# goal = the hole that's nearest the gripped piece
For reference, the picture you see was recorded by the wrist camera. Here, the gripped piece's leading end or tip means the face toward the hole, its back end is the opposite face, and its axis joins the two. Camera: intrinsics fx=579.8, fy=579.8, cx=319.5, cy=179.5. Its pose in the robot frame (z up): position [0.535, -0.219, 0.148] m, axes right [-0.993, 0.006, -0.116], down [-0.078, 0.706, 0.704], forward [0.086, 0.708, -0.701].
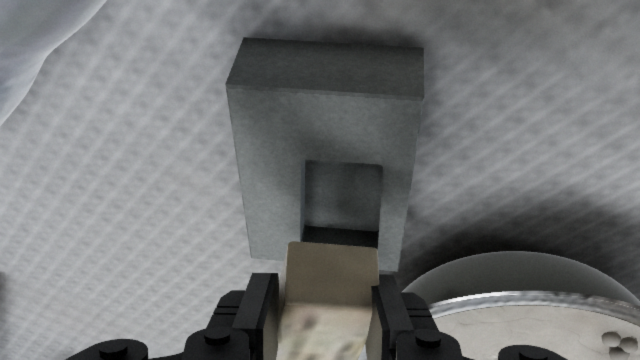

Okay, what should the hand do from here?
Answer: Tilt the gripped piece's back end 6 deg left and 7 deg closer to the camera, pivoting on its leading end. Twist it 8 deg counterclockwise, as seen from its back end. Shift the gripped piece 2.5 mm right. Then slide it straight in.
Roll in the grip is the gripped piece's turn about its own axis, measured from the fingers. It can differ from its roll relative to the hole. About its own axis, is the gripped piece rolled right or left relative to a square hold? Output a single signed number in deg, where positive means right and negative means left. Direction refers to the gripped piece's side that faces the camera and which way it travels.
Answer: 7
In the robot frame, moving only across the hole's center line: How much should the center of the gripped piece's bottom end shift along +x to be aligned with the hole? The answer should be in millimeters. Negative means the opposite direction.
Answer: -2.5
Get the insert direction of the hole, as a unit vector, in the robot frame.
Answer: [0.00, 0.00, -1.00]
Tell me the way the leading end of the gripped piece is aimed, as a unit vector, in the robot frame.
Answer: [0.09, -0.14, -0.99]
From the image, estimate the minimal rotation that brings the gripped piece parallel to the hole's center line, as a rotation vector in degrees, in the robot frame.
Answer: [8, 5, 0]
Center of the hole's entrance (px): x=339, y=210
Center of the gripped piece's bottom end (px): x=322, y=280
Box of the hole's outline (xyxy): [296, 158, 386, 255]
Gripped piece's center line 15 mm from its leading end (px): x=321, y=330
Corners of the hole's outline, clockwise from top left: x=296, y=158, x=386, y=165, x=377, y=255, x=300, y=249
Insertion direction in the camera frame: [0.12, -0.70, 0.70]
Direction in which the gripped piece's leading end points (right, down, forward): [0.02, -0.80, 0.60]
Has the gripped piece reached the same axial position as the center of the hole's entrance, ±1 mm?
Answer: No
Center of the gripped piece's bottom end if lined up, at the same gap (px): x=330, y=281
